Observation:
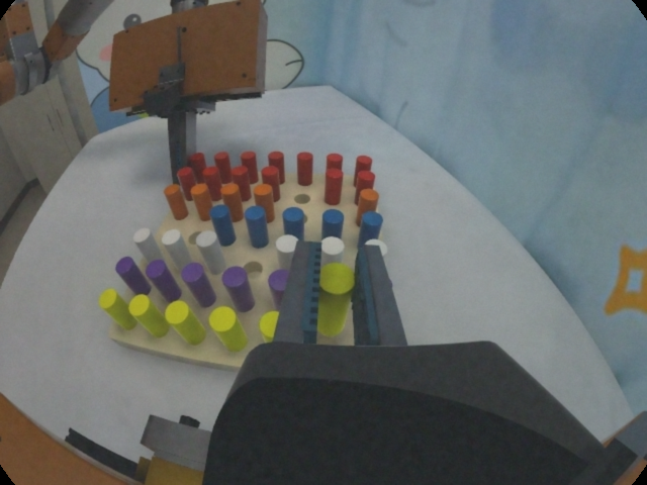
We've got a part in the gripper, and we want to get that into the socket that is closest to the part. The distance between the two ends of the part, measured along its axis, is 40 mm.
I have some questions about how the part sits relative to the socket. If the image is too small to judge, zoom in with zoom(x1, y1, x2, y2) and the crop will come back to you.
zoom(230, 230, 380, 380)
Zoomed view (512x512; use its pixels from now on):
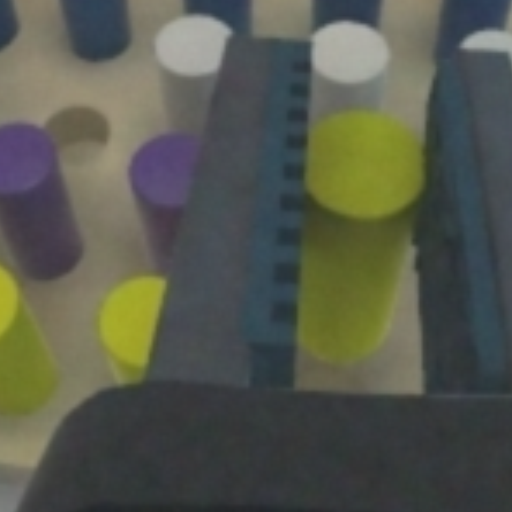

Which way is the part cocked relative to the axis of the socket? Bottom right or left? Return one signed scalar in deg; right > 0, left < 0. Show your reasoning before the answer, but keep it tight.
Bottom at (339, 318)
30 mm back along its center line: (355, 210)
If it were straight, that would be at (354, 208)
The difference has a component of 1.1 px right
At about 8.56 px/mm, that's 1.1 / 8.56 = 0.1 mm
Its rear end leans asin(0.1 / 30) = 0° that way
=> 0

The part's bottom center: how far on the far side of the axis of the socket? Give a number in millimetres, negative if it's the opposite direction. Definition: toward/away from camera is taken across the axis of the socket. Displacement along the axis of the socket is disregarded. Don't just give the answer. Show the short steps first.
Bottom at (339, 318), socket at (327, 403)
Gap along the axis ≈ 25.0 mm
Pushed straight in, it lands at (330, 381)
Its miss has a component of 22.6 px farther from the camera
Scale that way ≈ 5.5 px/mm
Offset = 22.6 / 5.5 = 4.1 mm
=> 4.1

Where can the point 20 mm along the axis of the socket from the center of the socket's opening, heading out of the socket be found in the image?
(334, 357)

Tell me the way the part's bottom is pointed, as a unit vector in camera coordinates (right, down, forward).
[-0.04, 0.67, 0.74]

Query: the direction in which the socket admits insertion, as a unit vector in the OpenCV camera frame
[-0.04, 0.68, 0.74]

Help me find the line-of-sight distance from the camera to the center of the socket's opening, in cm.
15.7 cm

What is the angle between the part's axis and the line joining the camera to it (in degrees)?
25°

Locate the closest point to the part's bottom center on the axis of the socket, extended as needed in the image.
(336, 343)
